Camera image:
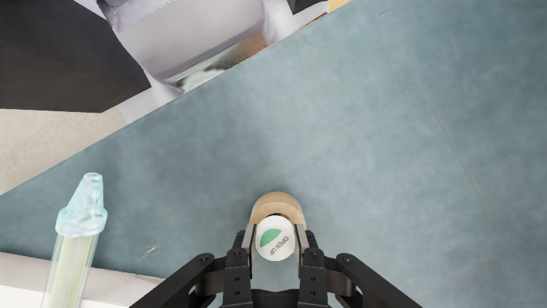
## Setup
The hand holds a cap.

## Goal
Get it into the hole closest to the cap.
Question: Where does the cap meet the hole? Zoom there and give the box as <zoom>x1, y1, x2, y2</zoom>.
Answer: <zoom>220, 190, 320, 290</zoom>
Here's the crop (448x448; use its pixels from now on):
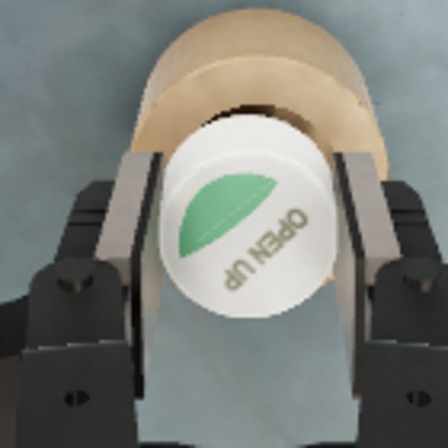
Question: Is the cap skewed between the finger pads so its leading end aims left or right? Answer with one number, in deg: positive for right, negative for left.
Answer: -1
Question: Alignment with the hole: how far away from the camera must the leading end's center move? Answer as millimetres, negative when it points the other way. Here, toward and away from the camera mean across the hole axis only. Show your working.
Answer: Leading end at [247, 196], hole at [257, 182]
Gap along the axis ≈ 17.9 mm
Pushed straight in, it lands at [247, 153]
Its miss has a component of 29.3 px towards the camera
Scale that way ≈ 4.79 px/mm
Offset = 29.3 / 4.79 = 6.1 mm
So: 6.1
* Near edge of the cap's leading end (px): [246, 114]
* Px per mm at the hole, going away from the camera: 4.8
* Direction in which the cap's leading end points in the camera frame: [-0.01, -0.14, 0.99]
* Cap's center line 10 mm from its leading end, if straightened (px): [248, 225]
